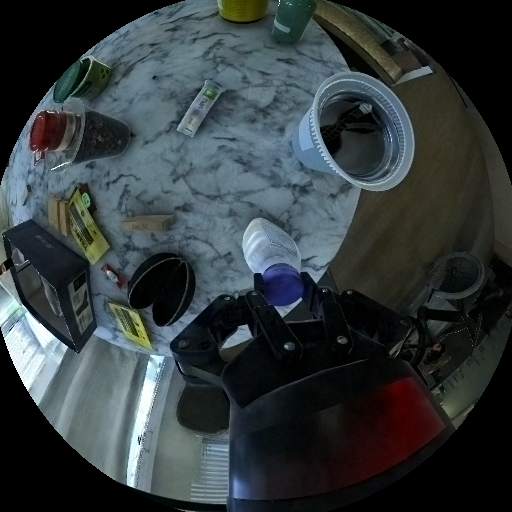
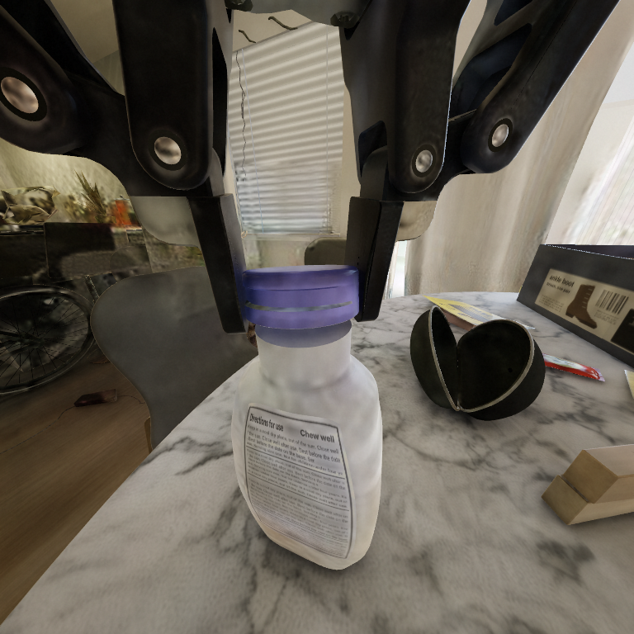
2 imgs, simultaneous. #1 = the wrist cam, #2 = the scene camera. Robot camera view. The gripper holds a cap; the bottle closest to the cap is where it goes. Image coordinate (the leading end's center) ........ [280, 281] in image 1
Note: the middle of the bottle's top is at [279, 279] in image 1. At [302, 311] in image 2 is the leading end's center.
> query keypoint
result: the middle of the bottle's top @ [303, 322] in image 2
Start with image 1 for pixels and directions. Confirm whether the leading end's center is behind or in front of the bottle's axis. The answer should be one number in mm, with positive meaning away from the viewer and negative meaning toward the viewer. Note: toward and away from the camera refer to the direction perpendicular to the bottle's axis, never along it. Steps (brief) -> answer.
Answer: Image 1: leading end at [280, 281], bottle at [279, 279]
Image 2: leading end at [302, 311], bottle at [303, 322]
Let g be the gap along the axis, d the offset away from image 1's camera, and s the offset to the right in image 1
s ≈ 0.0 mm
In image 1 it looks 2.5 mm out along the axis: 0.57 g + 0.82 d = 2.5
In image 2 it looks 3.9 mm out along the axis: 0.9 g + 0.39 d - 0.18 s = 3.9
Solving: g = 4.3 mm, d = 0.1 mm
Answer: 0.1

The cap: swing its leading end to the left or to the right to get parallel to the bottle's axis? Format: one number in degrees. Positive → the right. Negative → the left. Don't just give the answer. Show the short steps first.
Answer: Leading end at [280, 281]
10 mm back along its center line: [282, 289]
If it were straight, that would be at [282, 287]
The difference has a component of 0.6 px to the left
At about 1.12 px/mm, that's 0.6 / 1.12 = 0.5 mm
Its rear end leans asin(0.5 / 10) = 3° that way, so its leading end points to the right
Answer: -3

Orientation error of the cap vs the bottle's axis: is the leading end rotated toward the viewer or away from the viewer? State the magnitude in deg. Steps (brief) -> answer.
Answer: Leading end at [280, 281]
10 mm back along its center line: [282, 289]
If it were straight, that would be at [282, 287]
The difference has a component of 1.2 px away from the viewer
At about 0.88 px/mm, that's 1.2 / 0.88 = 1.4 mm
Its rear end leans asin(1.4 / 10) = 8° that way, so its leading end points toward the viewer
Answer: 8° toward

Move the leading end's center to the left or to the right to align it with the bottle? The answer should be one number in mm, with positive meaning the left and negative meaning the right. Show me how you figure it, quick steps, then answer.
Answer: Leading end at [280, 281], bottle at [279, 279]
Gap along the axis ≈ 4.4 mm
Pushed straight on, it lands at [279, 279]
Its miss has a component of 0.0 px to the left
Scale that way ≈ 1.04 px/mm
Offset = 0.0 / 1.04 = 0.0 mm
Answer: 0.0

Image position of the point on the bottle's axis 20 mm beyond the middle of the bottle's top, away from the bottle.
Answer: [283, 291]

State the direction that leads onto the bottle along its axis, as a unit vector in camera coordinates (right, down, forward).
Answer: [-0.05, -0.44, 0.90]

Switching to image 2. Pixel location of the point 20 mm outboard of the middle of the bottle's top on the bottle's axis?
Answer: [300, 267]

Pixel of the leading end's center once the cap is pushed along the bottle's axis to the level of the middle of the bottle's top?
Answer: [303, 322]
